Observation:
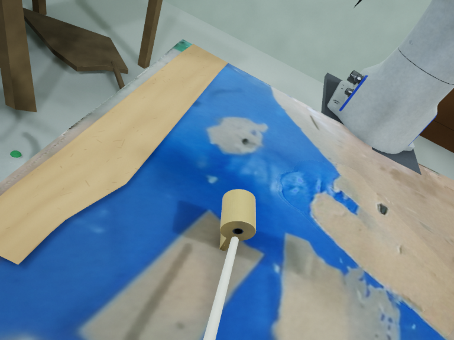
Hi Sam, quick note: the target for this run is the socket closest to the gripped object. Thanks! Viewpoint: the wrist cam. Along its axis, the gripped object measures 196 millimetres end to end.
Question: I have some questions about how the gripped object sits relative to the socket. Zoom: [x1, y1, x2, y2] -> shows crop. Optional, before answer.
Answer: [180, 210, 280, 310]
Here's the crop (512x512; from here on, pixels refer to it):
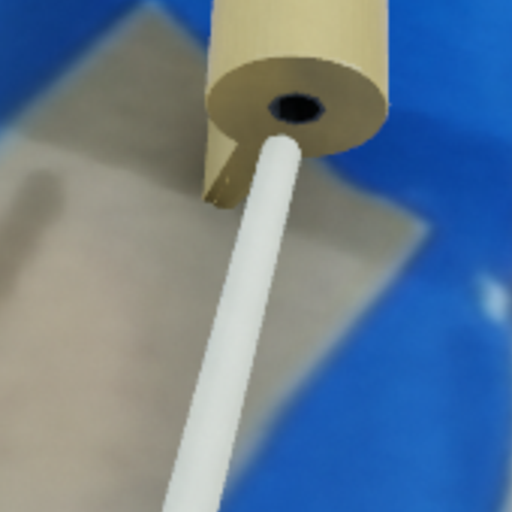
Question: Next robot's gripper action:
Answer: Tilt the gripped object's rear end 9° to the right and 13° away from the viewer, pivoting on its leading end. Shift the gripped object 2.1 mm to the right. Then push it straight in.
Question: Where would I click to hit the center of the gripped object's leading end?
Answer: (282, 145)
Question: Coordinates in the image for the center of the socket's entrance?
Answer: (296, 108)
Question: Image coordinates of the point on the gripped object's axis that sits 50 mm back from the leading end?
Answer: (218, 398)
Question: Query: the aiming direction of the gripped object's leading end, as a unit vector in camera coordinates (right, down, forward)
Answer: [0.20, -0.52, 0.83]
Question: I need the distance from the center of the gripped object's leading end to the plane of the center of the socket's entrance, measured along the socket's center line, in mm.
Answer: 7.2 mm
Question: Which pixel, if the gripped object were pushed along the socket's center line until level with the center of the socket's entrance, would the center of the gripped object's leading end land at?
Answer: (284, 108)
